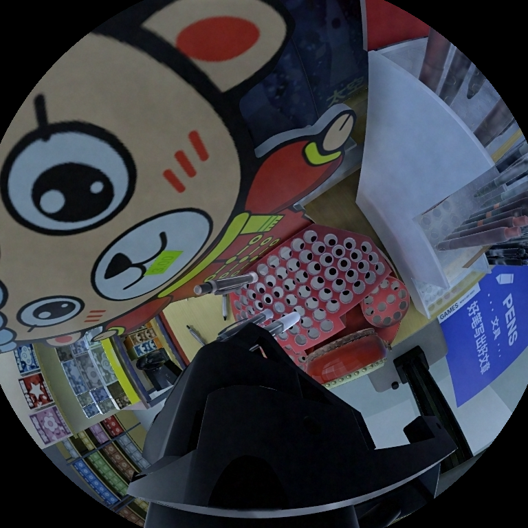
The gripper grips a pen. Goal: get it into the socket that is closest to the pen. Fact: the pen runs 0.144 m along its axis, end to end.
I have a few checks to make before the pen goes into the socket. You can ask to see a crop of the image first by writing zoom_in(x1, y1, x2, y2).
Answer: zoom_in(250, 260, 350, 360)
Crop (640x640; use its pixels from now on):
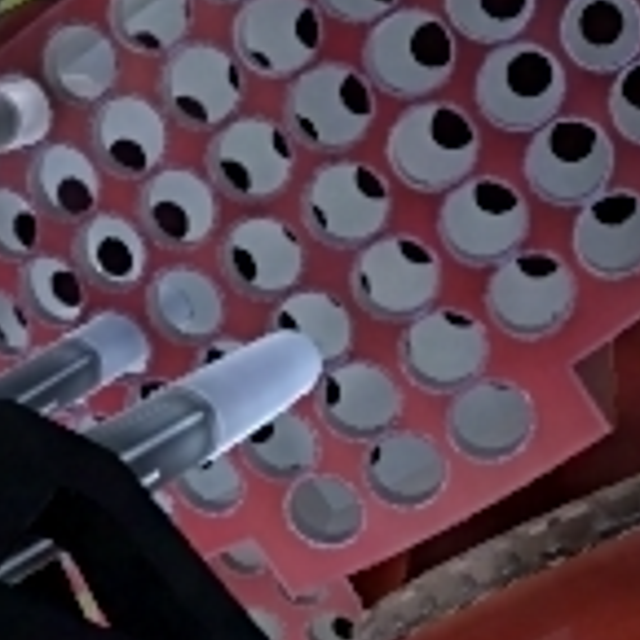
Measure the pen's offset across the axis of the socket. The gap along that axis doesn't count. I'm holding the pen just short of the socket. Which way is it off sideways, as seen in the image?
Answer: Right.
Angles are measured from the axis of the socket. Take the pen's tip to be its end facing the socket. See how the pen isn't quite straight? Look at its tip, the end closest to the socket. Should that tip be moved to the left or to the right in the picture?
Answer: Left
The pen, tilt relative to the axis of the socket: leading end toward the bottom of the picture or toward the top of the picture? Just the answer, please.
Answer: Down
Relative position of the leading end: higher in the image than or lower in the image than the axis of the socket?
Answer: Lower
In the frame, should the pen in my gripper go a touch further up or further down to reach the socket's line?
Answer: up
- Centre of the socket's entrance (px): [310, 329]
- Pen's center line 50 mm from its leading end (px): [201, 415]
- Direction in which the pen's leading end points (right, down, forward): [0.44, 0.06, 0.89]
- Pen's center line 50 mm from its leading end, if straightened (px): [229, 459]
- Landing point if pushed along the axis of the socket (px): [317, 343]
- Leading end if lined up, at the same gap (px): [307, 334]
